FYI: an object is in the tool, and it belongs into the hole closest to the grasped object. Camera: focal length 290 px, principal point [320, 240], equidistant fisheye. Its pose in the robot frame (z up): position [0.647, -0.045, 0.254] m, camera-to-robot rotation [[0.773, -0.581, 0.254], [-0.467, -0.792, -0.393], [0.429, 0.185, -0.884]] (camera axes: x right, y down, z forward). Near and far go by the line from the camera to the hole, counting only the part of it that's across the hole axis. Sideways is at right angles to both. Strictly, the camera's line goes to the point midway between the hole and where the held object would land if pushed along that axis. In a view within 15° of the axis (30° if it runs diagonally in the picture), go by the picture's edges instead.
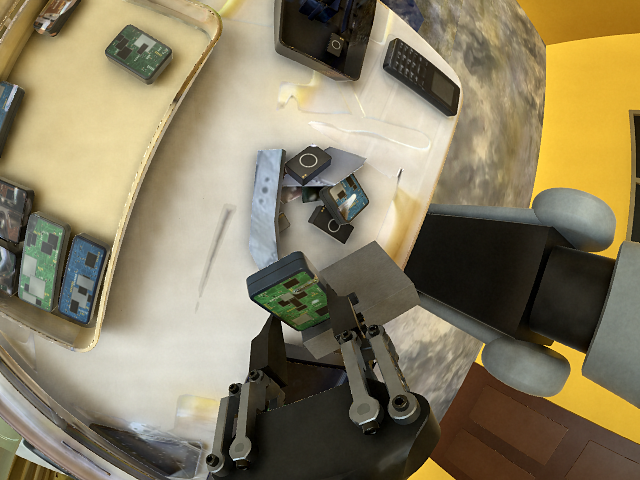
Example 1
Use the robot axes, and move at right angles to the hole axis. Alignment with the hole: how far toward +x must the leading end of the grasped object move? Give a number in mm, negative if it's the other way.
11.7

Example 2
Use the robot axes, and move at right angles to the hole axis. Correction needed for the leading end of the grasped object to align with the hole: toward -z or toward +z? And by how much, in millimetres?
+z, 1.4 mm

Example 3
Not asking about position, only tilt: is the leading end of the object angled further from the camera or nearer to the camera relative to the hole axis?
Further

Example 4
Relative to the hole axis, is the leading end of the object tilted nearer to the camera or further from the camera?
Further

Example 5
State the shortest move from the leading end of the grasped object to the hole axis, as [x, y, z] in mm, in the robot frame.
[11.7, 0.0, 1.4]

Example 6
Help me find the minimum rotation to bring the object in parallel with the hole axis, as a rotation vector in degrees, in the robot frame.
[-25, 0, -10]

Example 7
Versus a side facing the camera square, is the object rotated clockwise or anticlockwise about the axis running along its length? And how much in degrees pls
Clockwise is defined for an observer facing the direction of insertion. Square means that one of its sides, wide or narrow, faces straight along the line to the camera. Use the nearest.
Clockwise, 25 degrees

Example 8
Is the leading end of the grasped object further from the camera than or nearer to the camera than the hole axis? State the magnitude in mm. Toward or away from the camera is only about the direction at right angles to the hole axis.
Nearer, 0.4 mm

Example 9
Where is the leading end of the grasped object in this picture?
[318, 314]

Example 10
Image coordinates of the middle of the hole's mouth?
[333, 309]

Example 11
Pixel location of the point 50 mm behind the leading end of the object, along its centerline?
[289, 288]

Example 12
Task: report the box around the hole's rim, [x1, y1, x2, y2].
[309, 291, 359, 327]

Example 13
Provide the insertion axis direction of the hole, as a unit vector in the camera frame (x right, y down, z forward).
[0.47, 0.79, 0.39]

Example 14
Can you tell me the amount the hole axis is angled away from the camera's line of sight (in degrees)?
54 degrees

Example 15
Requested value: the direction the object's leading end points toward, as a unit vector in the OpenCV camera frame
[0.37, 0.54, 0.76]

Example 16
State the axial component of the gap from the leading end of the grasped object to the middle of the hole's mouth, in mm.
4.0 mm

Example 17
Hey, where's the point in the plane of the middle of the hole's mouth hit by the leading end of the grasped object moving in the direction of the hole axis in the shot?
[321, 318]

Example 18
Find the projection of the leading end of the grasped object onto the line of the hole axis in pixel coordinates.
[331, 305]
